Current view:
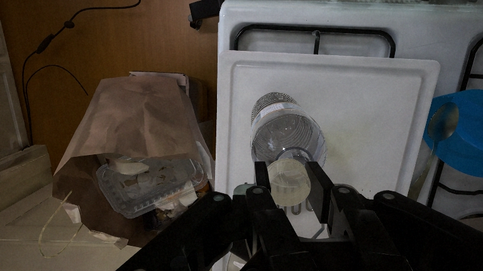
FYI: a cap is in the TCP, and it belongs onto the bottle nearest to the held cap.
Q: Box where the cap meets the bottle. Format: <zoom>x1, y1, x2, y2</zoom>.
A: <zoom>230, 130, 330, 230</zoom>
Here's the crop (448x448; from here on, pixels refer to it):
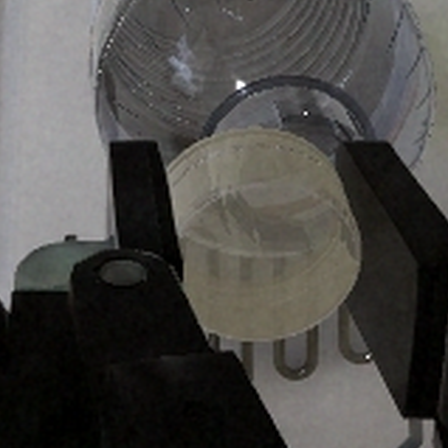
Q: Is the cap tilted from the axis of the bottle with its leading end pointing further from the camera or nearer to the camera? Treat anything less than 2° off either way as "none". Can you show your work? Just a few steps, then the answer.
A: If it were straight, the cap would be seen about 26° from end-on
It's seen about 35° from end-on
Its rear end leans 35 - 26 = 9° further from the camera, so its leading end points nearer to the camera
Answer: Nearer
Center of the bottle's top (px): (297, 189)
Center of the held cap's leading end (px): (247, 210)
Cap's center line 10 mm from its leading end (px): (259, 251)
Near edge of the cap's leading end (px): (220, 131)
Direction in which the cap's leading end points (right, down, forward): [0.00, -0.41, 0.91]
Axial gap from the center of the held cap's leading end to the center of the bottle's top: 7.5 mm
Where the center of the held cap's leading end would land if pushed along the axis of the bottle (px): (241, 189)
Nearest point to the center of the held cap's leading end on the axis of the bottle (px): (305, 210)
